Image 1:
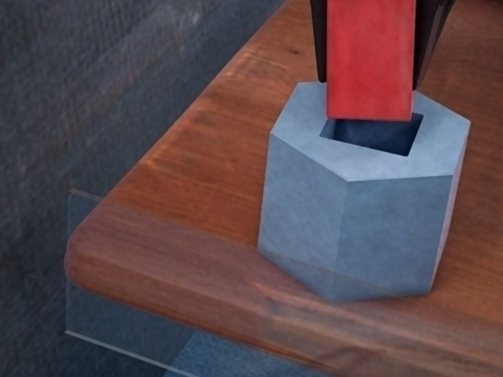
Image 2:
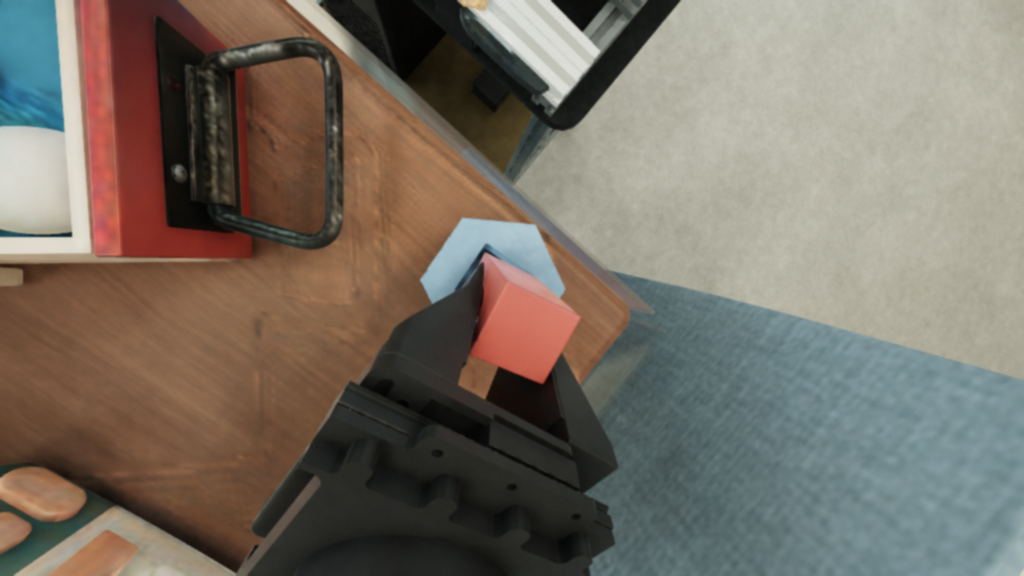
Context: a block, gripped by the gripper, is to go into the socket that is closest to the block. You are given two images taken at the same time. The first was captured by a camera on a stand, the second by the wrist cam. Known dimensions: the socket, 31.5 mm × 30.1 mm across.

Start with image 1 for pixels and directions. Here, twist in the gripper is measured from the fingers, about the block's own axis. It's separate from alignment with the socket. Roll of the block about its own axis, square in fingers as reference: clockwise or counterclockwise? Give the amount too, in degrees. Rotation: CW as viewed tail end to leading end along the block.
7.6° counterclockwise

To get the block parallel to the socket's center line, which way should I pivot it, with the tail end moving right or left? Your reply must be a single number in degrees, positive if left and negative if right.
-7.2

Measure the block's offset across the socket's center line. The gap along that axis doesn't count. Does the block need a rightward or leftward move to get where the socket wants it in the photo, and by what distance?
Rightward, 1.5 mm

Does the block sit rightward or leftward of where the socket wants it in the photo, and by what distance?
Leftward, 1.5 mm

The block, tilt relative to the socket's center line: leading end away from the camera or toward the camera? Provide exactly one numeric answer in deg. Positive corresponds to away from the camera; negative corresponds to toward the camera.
-8.6

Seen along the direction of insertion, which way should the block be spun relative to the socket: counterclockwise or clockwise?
It should be spun clockwise.

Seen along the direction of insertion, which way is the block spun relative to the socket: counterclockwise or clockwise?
It's spun counterclockwise.

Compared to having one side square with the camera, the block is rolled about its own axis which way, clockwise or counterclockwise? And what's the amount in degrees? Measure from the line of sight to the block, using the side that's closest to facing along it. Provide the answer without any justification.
3.7° clockwise
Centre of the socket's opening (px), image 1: [372, 125]
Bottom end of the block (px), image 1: [371, 105]
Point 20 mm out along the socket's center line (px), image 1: [380, 76]
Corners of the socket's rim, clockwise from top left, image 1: [339, 95], [424, 115], [407, 157], [318, 136]
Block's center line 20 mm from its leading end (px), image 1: [372, 51]
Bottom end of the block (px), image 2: [498, 289]
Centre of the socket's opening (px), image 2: [495, 285]
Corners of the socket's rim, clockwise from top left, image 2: [486, 242], [536, 277], [504, 326], [452, 292]
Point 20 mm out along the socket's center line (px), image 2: [499, 287]
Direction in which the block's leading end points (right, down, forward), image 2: [-0.19, -0.25, 0.95]
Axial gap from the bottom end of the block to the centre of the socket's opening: 6.9 mm
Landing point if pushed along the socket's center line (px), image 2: [496, 288]
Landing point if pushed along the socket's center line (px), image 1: [368, 122]

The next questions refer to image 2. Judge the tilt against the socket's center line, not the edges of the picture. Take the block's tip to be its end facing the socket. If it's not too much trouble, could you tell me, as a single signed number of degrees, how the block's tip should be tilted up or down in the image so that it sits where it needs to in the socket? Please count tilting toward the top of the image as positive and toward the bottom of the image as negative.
-10.9°

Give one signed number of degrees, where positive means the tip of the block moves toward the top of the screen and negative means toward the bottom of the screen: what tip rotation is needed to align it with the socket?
-10.9
